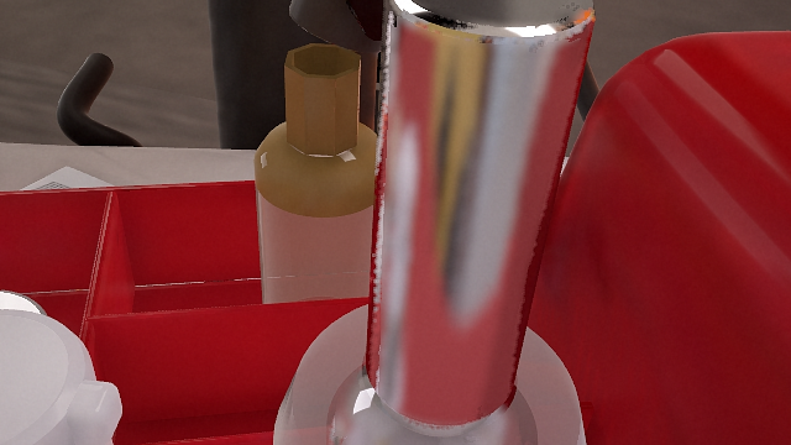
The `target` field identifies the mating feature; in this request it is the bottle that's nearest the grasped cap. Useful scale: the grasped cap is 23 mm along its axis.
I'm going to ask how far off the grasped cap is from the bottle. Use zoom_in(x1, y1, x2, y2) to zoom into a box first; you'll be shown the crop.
zoom_in(240, 0, 430, 190)
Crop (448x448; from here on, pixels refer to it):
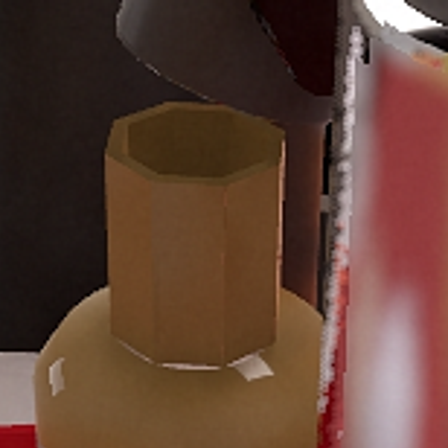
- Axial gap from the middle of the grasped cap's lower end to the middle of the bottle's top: 7 mm
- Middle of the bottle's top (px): (195, 142)
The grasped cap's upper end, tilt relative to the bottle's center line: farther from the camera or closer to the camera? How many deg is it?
Farther, 9 degrees
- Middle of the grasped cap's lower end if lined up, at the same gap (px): (195, 76)
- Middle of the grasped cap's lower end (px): (225, 75)
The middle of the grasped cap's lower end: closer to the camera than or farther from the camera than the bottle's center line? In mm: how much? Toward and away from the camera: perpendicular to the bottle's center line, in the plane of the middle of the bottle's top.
0 mm
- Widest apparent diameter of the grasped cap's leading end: 241 px
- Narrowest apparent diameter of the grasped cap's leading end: 62 px
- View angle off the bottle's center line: 63 degrees
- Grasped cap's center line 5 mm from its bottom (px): (245, 25)
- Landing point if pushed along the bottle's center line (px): (225, 141)
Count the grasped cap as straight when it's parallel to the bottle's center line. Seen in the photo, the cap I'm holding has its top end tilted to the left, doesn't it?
No
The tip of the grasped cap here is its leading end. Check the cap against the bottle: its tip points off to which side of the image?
Left
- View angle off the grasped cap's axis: 75 degrees
